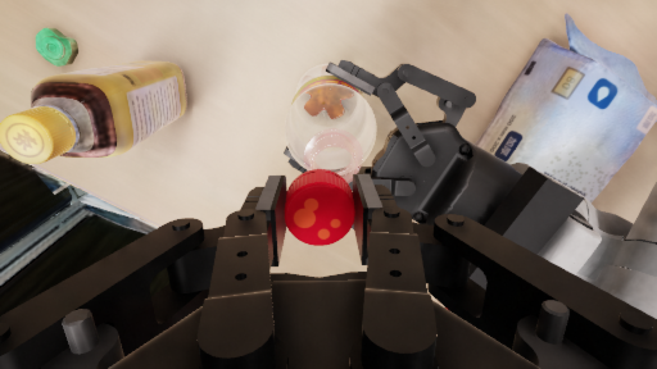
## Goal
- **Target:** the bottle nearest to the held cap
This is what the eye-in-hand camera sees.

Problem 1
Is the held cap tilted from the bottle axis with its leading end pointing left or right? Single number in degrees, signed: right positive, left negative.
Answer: 0
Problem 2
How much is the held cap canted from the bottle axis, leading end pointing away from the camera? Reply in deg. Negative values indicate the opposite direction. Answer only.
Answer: +1
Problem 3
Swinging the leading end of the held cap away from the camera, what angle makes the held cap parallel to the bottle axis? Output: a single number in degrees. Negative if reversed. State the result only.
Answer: -1
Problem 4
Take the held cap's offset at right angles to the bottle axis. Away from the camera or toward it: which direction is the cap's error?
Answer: Away from the camera.
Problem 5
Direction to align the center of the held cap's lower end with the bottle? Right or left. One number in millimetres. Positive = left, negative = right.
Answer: -8.5
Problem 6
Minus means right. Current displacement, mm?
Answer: 8.5 mm
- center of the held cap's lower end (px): (319,200)
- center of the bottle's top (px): (334,167)
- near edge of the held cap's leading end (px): (316,169)
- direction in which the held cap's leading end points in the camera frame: [-0.04, -0.37, 0.93]
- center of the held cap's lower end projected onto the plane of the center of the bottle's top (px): (318,173)
